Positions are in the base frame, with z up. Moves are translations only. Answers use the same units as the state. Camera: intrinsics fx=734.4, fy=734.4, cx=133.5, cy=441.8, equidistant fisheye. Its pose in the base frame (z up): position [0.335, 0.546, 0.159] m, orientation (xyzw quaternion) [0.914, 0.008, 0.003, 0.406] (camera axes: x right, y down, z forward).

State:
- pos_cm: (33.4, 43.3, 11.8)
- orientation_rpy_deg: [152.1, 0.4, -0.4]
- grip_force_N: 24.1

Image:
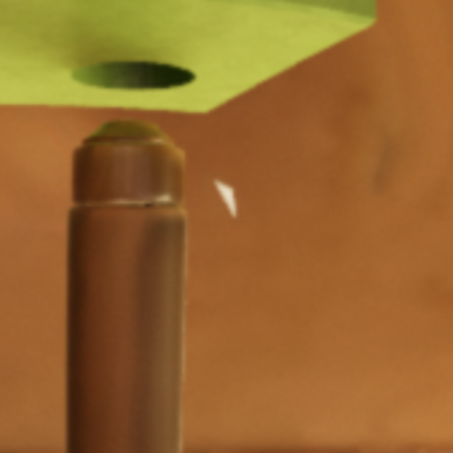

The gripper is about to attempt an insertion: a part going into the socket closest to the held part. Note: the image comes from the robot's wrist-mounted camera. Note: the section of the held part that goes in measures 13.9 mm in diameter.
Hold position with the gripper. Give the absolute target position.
(33.4, 43.3, 11.8)
